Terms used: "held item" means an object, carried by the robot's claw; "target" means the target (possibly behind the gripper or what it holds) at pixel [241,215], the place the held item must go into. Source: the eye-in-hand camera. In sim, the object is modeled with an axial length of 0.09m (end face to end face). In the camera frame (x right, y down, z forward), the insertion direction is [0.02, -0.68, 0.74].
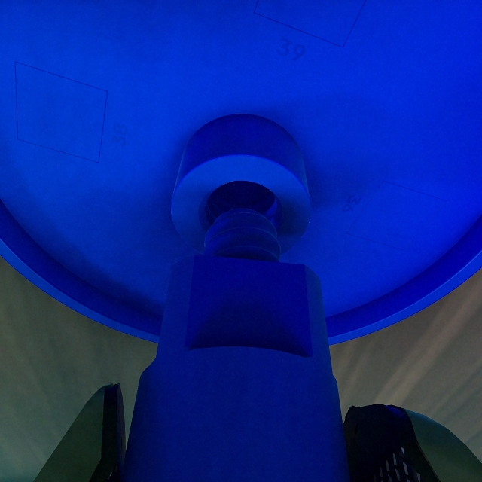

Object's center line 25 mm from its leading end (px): (240, 298)
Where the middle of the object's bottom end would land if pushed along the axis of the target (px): (242, 215)
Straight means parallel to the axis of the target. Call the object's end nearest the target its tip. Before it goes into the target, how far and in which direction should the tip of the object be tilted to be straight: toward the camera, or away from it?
7° away from the camera
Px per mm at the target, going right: 3.2
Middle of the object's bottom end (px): (242, 227)
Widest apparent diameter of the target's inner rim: 83 px
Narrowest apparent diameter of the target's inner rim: 65 px
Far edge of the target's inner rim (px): (240, 245)
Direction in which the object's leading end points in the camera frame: [0.02, -0.76, 0.65]
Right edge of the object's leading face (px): (271, 228)
